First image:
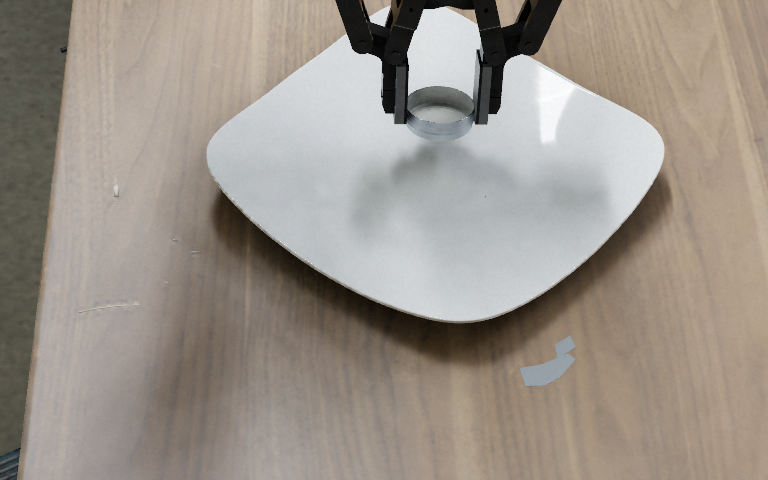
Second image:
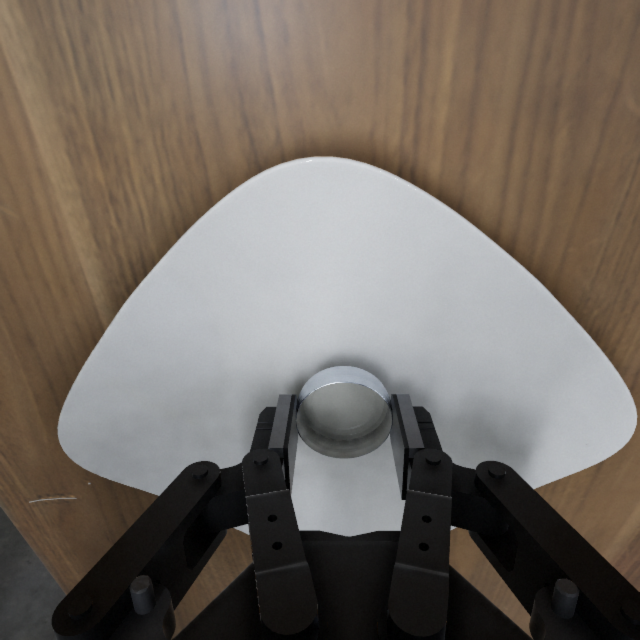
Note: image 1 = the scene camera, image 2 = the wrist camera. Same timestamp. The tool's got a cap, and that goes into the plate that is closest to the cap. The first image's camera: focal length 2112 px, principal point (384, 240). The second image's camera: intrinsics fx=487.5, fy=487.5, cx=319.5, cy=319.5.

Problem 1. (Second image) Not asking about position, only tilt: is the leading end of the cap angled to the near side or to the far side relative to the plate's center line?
far side
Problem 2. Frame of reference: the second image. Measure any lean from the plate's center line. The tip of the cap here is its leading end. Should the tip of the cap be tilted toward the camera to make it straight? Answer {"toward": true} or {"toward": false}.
{"toward": true}
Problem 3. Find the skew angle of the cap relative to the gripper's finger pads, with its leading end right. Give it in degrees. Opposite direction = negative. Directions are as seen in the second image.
0
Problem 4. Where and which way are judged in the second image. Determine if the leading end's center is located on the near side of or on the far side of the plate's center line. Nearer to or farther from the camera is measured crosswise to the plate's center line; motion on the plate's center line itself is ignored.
near side
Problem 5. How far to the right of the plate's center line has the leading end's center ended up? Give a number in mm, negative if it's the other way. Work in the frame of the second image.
1.2
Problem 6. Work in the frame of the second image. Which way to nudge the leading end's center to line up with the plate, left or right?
left
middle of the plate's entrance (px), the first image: (438, 159)
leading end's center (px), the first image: (438, 124)
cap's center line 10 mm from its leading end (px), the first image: (439, 108)
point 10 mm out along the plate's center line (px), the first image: (439, 146)
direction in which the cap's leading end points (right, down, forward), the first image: [-0.04, 0.81, 0.59]
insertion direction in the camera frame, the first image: [-0.04, 0.69, 0.72]
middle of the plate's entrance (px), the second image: (340, 421)
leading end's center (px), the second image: (343, 401)
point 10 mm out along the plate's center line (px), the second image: (341, 439)
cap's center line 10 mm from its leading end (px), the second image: (343, 417)
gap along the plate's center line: 7.2 mm
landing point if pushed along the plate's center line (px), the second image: (343, 389)
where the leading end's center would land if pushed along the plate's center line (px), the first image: (438, 133)
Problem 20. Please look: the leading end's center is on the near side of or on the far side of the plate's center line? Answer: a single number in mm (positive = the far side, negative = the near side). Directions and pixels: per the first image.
20.9
